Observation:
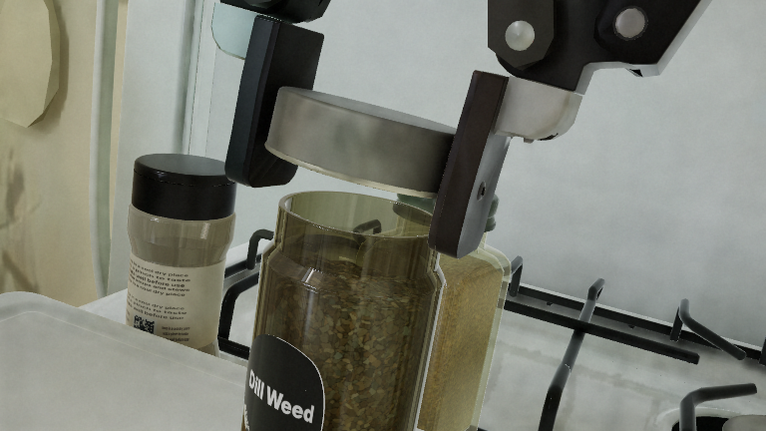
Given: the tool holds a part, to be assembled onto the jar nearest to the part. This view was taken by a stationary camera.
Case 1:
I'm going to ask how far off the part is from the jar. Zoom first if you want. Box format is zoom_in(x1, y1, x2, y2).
zoom_in(170, 10, 530, 370)
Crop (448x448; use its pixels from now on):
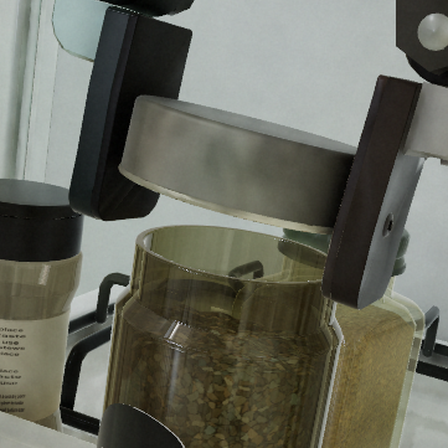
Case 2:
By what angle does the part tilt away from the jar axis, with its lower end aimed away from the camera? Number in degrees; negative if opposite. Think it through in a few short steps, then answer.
If it were straight, the part would be seen about 79° from end-on
It's seen about 82° from end-on
Its back end leans 82 - 79 = 3° away from the camera, so its lower end points towards the camera
Final answer: -3
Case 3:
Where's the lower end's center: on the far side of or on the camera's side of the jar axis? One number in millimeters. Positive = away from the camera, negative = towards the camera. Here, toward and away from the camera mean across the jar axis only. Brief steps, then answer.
Lower end at [242, 199], jar at [240, 251]
Gap along the axis ≈ 10.7 mm
Pushed straight on, it lands at [233, 255]
Its miss has a component of 5.5 px towards the camera
Scale that way ≈ 1.33 px/mm
Offset = 5.5 / 1.33 = 4.1 mm
Final answer: -4.1
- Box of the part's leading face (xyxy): [117, 165, 364, 236]
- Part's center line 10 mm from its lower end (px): [255, 144]
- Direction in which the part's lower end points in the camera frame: [-0.25, 0.95, 0.19]
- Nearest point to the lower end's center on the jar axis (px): [248, 195]
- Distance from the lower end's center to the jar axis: 4.2 mm
